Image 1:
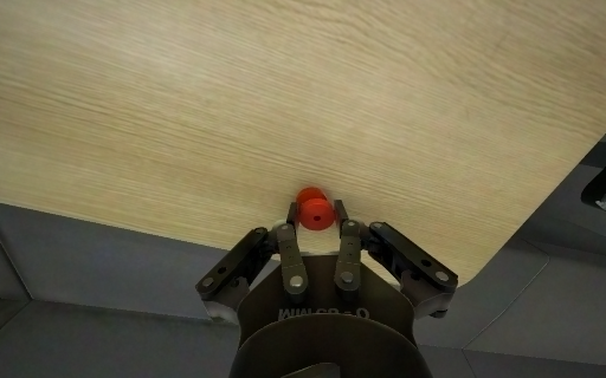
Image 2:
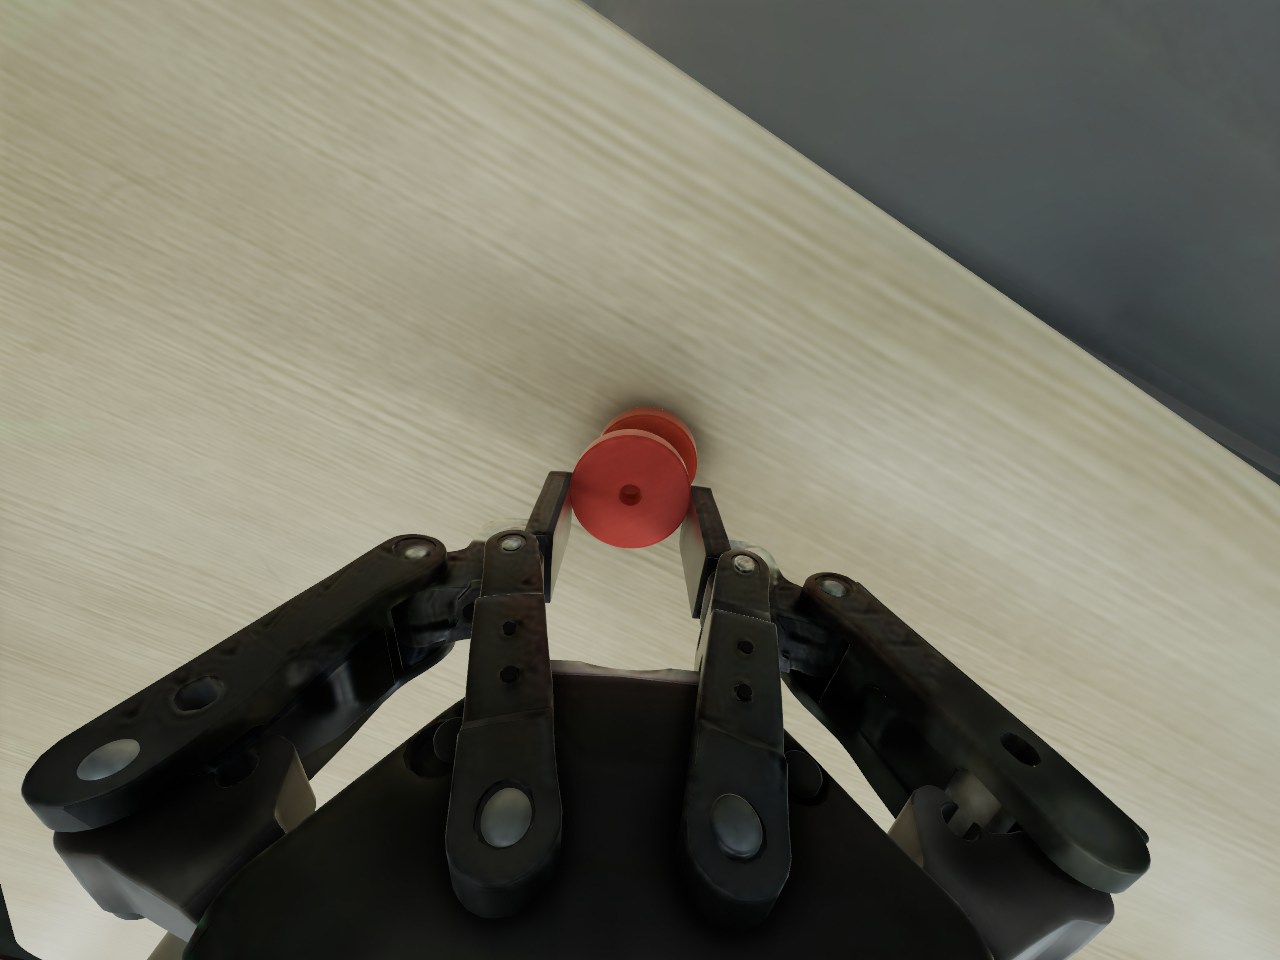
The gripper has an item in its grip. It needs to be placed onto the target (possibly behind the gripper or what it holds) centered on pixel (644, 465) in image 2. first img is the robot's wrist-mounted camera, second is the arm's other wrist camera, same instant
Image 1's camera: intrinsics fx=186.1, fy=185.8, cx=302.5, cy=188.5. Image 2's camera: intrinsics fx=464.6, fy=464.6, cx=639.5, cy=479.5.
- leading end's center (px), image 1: (316, 212)
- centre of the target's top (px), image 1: (311, 205)
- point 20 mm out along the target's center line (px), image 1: (313, 214)
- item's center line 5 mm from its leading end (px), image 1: (316, 215)
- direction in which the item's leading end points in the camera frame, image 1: [0.00, -0.54, 0.84]
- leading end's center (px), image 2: (630, 484)
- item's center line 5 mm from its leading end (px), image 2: (630, 489)
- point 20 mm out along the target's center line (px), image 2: (641, 492)
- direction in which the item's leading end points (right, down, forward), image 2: [0.00, -0.31, 0.95]
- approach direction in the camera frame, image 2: [0.07, -0.45, 0.89]
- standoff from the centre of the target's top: 16 mm
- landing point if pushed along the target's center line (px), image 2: (634, 463)
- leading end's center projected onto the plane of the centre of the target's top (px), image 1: (315, 204)
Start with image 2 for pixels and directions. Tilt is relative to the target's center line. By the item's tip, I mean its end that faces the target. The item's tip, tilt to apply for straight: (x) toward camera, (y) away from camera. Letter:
x
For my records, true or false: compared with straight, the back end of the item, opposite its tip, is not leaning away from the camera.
True
